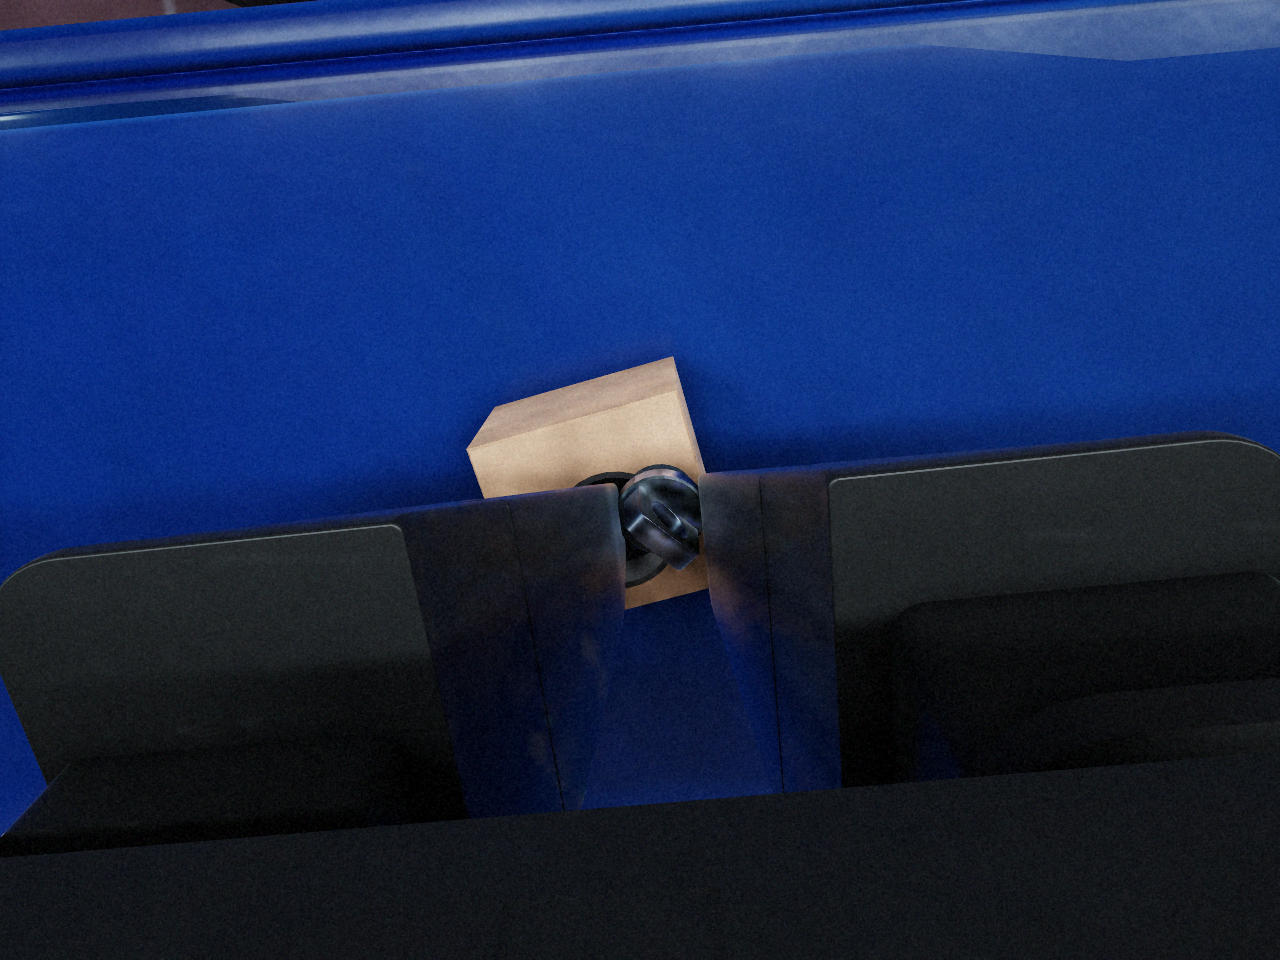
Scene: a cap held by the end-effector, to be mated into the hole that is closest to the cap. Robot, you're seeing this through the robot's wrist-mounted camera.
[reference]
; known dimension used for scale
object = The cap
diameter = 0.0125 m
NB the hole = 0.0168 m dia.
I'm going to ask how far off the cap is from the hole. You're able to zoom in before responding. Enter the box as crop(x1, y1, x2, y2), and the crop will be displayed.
crop(520, 340, 840, 660)
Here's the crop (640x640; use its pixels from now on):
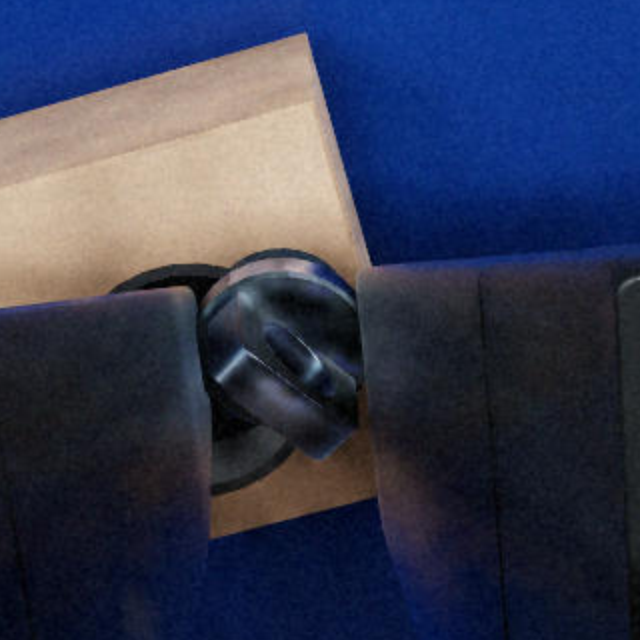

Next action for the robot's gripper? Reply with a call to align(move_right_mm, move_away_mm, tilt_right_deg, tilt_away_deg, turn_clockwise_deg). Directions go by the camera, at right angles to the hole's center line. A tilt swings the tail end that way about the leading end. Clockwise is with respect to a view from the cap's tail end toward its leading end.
align(-6.2, 6.8, -1, -10, 0)
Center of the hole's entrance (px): [192, 382]
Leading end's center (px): [280, 309]
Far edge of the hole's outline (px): [190, 486]
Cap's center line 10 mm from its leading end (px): [283, 381]
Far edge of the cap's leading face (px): [277, 369]
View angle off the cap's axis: 29 degrees
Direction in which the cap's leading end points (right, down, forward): [0.00, -0.47, 0.88]
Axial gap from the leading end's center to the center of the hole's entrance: 2 mm
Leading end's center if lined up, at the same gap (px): [191, 392]
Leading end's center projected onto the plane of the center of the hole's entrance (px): [280, 299]
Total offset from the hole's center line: 9 mm
